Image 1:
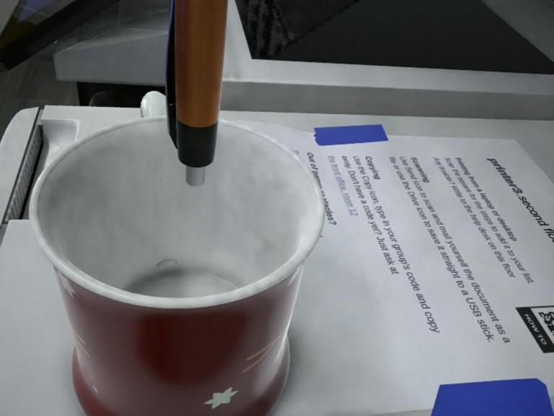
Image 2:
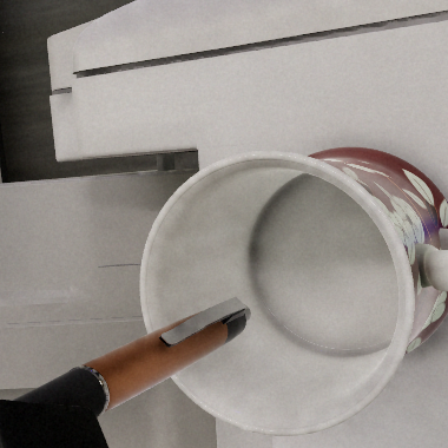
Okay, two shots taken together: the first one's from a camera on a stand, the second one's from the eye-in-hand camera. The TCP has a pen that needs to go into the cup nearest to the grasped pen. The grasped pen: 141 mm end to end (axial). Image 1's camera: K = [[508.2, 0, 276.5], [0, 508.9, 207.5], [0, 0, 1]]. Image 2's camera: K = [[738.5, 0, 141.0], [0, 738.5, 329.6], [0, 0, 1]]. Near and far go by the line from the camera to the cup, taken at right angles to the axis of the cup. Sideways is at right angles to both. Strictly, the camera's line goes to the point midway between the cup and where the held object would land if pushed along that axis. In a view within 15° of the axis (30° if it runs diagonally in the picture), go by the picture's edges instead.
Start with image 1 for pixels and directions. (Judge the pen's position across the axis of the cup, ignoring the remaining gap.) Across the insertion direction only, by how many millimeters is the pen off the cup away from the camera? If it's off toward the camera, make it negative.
-4 mm
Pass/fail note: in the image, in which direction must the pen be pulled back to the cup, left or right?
Left
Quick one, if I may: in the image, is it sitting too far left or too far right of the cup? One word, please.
right
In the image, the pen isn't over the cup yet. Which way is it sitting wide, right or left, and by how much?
Right, 4 mm
